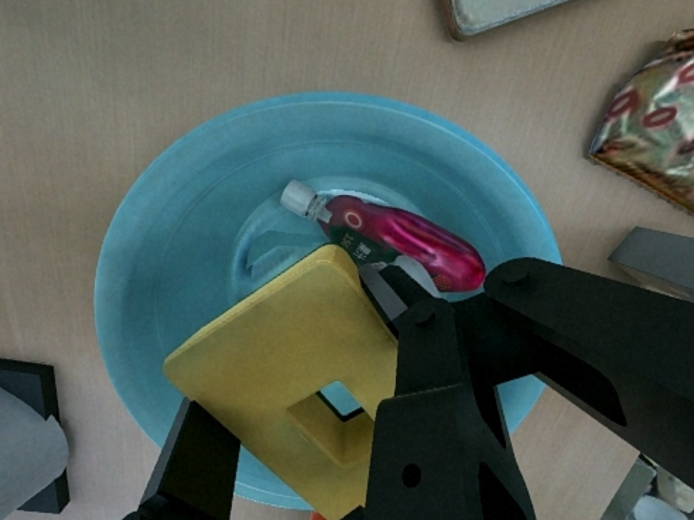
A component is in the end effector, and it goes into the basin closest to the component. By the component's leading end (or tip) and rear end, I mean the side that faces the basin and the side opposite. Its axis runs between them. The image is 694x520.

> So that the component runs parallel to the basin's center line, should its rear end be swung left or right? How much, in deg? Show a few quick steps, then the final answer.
Leading end at [340, 375]
20 mm back along its center line: [339, 414]
If it were straight, that would be at [339, 414]
The difference has a component of 0.1 px right
At about 2.85 px/mm, that's 0.1 / 2.85 = 0.0 mm
Its rear end leans asin(0.0 / 20) = 0° that way
So: 0 degrees
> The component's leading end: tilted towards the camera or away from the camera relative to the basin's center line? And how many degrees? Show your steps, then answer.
Leading end at [340, 375]
20 mm back along its center line: [339, 414]
If it were straight, that would be at [339, 414]
The difference has a component of 0.6 px away from the camera
At about 2.25 px/mm, that's 0.6 / 2.25 = 0.3 mm
Its rear end leans asin(0.3 / 20) = 1° that way, so its leading end points towards the camera
So: 1 degree towards
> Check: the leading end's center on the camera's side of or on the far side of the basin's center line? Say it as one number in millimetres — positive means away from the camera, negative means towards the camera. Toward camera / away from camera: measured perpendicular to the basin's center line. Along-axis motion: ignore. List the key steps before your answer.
Leading end at [340, 375], basin at [336, 344]
Gap along the axis ≈ 37.7 mm
Pushed straight in, it lands at [341, 327]
Its miss has a component of 17.2 px towards the camera
Scale that way ≈ 1.59 px/mm
Offset = 17.2 / 1.59 = 10.8 mm
So: -10.8
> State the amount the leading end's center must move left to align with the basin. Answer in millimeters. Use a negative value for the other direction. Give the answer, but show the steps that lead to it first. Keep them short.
Leading end at [340, 375], basin at [336, 344]
Gap along the axis ≈ 37.7 mm
Pushed straight in, it lands at [341, 327]
Its miss has a component of 4.6 px right
Scale that way ≈ 1.83 px/mm
Offset = 4.6 / 1.83 = 2.5 mm
So: +2.5
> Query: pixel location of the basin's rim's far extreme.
[331, 483]
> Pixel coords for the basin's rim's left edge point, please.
[134, 338]
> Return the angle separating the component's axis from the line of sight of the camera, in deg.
40
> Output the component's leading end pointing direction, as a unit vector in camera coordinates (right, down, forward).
[-0.03, -0.32, 0.95]
